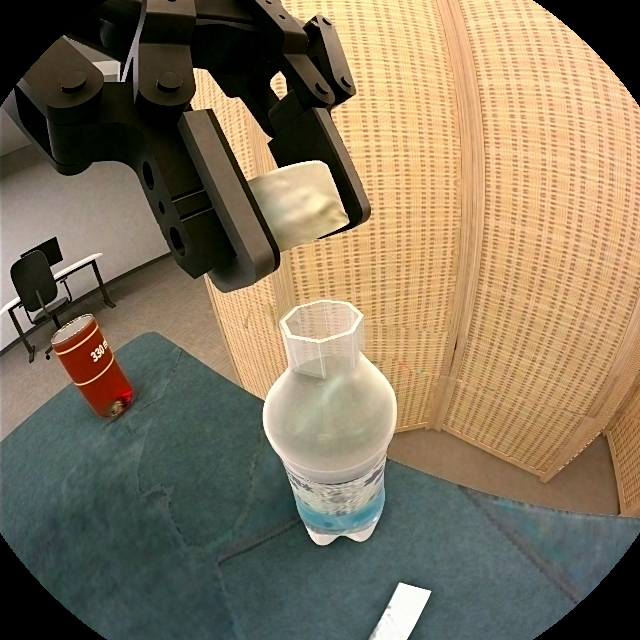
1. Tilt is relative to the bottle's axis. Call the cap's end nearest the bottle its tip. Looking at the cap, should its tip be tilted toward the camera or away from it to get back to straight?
away

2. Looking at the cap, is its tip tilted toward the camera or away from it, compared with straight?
toward

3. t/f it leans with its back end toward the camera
false

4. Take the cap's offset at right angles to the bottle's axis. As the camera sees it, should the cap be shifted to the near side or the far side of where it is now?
the far side

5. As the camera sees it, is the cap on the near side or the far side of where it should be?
the near side

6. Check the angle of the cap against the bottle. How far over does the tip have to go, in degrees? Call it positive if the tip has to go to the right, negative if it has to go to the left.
-12°

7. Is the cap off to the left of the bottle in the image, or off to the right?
It's off to the left.

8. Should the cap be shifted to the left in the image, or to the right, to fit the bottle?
It should be shifted to the right.

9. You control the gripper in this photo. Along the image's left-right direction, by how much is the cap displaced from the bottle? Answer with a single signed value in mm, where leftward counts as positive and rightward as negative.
+5.0 mm
